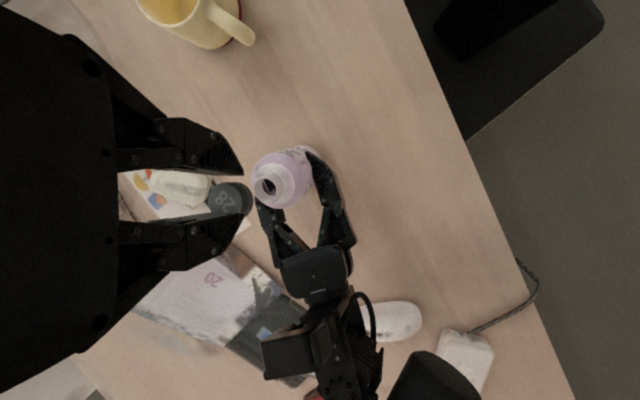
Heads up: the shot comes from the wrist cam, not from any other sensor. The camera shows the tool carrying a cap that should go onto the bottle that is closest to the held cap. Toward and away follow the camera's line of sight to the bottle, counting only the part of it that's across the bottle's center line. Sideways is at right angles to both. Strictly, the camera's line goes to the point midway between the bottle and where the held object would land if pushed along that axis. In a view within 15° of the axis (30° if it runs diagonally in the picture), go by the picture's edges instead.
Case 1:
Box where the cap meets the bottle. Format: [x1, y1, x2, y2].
[180, 140, 280, 240]
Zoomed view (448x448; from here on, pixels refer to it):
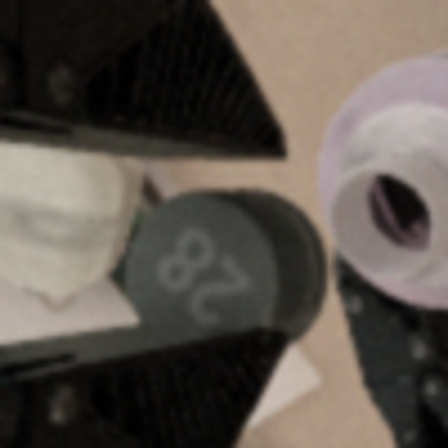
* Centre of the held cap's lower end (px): [254, 272]
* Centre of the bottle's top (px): [382, 224]
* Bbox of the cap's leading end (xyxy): [179, 189, 330, 355]
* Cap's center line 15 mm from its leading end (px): [207, 275]
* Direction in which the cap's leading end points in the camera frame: [0.20, -0.04, 0.98]
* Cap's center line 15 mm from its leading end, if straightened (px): [212, 296]
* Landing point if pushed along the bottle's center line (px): [323, 231]

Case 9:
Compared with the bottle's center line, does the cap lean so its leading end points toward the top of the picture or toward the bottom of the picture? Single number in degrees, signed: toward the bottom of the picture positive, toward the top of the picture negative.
13

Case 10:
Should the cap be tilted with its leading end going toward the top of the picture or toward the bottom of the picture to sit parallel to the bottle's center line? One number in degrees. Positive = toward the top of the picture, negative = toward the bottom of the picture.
13

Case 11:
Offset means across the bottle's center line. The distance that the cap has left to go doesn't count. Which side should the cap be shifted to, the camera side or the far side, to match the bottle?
The camera side, 12.4 mm.
